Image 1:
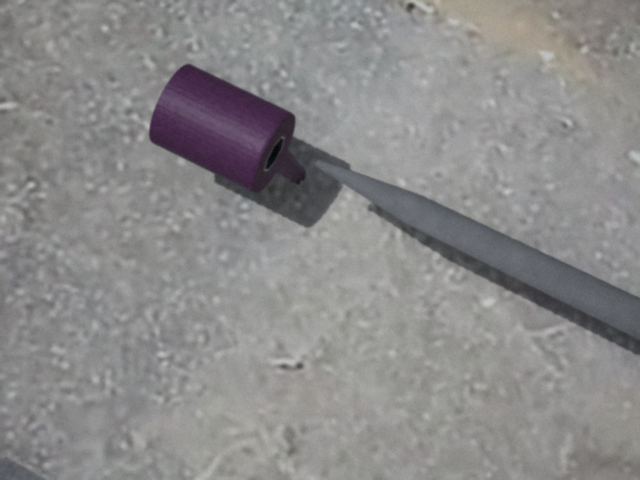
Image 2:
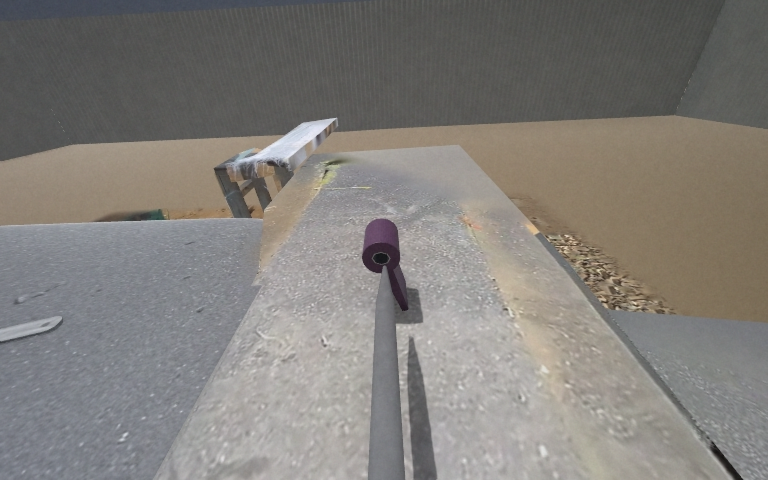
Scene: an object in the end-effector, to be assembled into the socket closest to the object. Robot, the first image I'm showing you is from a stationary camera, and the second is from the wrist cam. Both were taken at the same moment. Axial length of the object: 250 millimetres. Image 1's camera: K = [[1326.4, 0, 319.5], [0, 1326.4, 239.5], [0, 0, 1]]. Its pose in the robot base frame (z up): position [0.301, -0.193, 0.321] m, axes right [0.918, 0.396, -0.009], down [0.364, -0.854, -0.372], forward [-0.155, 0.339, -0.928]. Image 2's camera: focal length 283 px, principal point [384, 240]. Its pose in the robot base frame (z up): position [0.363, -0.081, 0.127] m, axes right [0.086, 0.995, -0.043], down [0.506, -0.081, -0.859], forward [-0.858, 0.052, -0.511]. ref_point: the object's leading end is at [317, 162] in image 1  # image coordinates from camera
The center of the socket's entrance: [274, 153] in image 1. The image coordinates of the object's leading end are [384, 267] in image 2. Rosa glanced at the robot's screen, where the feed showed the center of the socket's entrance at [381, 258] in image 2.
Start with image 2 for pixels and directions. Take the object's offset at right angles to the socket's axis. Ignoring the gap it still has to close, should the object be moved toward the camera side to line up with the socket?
No
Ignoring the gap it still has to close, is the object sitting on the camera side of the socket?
Yes
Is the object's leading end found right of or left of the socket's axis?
right
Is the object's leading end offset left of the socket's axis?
no
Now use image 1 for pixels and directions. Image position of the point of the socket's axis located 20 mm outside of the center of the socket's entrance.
[350, 190]
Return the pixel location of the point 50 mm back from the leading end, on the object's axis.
[512, 257]
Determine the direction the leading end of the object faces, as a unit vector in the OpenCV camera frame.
[-0.88, -0.44, 0.18]
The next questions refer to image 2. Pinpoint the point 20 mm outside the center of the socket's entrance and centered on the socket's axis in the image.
[380, 282]
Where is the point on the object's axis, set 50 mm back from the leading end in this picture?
[385, 350]
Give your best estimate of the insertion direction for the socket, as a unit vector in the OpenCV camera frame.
[0.00, -0.51, 0.86]
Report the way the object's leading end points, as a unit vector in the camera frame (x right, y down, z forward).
[0.00, -0.52, 0.86]
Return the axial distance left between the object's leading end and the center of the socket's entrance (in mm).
10.3 mm
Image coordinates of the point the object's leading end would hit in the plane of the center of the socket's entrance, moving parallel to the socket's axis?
[384, 255]
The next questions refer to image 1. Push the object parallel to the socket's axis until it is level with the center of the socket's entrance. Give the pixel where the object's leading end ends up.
[278, 143]
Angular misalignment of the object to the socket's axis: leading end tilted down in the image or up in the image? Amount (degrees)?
0 degrees
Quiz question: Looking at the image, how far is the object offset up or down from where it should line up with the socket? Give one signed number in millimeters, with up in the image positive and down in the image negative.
+2.5 mm
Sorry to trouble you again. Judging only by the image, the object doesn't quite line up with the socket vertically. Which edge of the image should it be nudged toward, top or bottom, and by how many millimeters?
Bottom, 2.5 mm
